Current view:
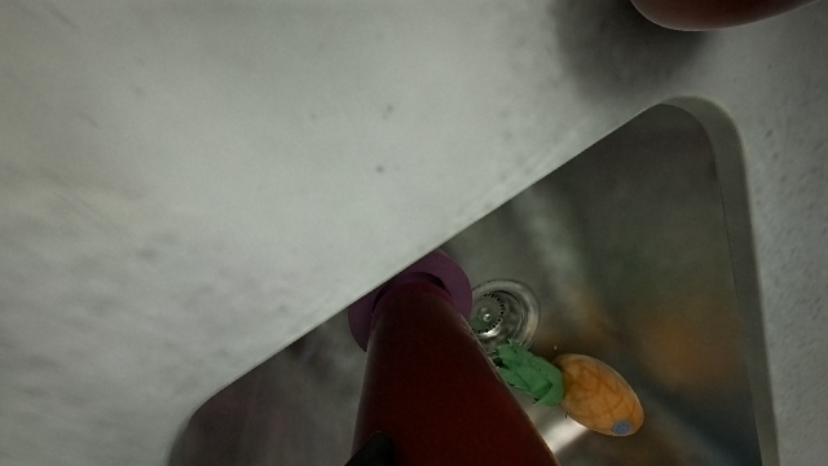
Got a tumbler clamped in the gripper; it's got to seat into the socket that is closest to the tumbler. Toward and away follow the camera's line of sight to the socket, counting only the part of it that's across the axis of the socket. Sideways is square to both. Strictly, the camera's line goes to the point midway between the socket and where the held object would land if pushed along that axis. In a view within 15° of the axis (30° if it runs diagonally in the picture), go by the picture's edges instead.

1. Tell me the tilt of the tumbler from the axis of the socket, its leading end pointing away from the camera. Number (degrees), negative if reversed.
-1
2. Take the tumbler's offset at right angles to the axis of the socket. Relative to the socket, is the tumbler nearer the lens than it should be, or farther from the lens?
Nearer
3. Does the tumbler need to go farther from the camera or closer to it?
Farther from the camera, by 4 mm.
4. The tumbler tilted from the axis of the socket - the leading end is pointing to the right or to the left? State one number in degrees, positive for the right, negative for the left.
6
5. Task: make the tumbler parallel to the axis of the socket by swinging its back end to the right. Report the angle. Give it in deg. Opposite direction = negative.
6
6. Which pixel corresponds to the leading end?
(414, 318)
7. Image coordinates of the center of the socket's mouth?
(413, 310)
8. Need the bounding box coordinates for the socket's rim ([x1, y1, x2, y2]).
[372, 271, 452, 346]
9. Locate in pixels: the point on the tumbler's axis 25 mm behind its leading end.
(418, 338)
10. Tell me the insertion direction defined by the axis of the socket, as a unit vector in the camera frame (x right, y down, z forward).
[-0.22, -0.23, 0.95]
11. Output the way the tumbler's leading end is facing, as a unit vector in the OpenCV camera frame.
[-0.13, -0.28, 0.95]
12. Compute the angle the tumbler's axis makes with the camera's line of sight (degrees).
35
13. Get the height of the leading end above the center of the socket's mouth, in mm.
17
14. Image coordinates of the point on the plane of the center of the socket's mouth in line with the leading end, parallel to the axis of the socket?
(410, 307)
